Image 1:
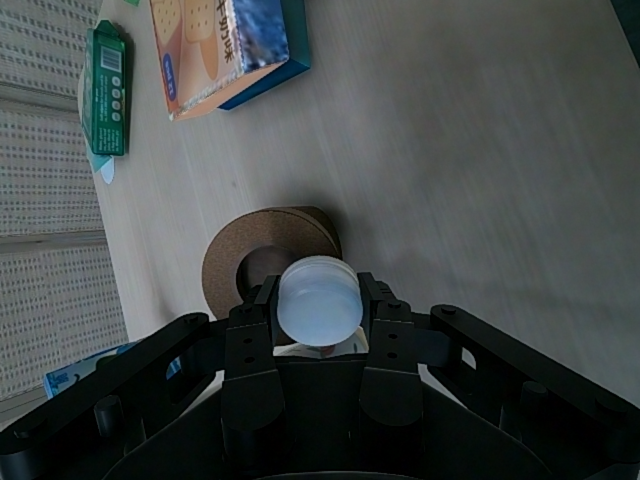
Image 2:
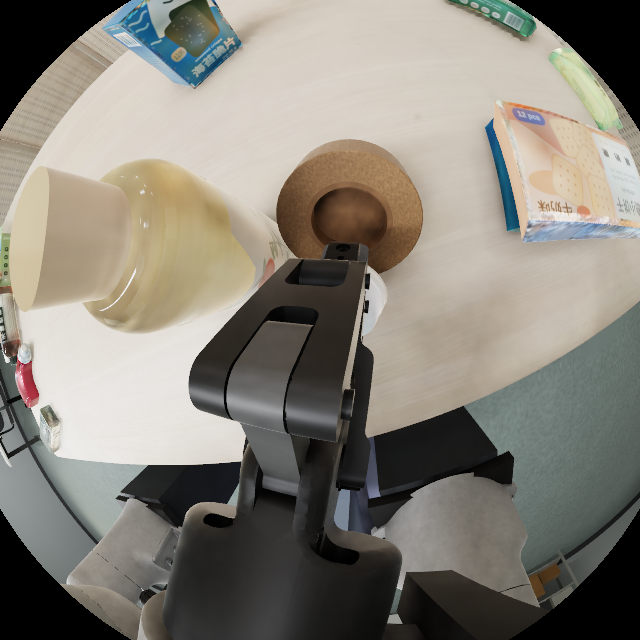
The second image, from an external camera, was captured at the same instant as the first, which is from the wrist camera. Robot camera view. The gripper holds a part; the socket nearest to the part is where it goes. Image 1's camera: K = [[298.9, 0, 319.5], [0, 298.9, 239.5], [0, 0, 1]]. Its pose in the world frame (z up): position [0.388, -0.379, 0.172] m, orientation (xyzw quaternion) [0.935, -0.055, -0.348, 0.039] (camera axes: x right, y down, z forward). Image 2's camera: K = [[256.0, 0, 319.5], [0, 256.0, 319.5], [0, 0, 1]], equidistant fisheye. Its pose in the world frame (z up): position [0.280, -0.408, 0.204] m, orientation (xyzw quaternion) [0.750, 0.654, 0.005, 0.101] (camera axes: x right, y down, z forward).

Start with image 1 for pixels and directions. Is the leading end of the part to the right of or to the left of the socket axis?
right

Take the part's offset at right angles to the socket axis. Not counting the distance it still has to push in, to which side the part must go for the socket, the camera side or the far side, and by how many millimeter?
To the far side, 10 mm.

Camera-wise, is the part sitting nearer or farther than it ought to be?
nearer

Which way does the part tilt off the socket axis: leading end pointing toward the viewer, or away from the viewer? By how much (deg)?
toward, 19°
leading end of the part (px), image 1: [319, 289]
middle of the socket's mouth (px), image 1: [272, 281]
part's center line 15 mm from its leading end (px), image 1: [319, 309]
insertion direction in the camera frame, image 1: [-0.01, -0.16, 0.99]
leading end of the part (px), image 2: [352, 287]
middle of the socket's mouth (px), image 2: [349, 222]
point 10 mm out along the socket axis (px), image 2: [348, 231]
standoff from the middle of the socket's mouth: 25 mm
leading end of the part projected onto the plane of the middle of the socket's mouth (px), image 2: [353, 261]
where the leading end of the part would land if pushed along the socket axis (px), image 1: [319, 276]

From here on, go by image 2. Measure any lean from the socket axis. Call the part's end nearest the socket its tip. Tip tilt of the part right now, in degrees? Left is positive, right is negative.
-19°
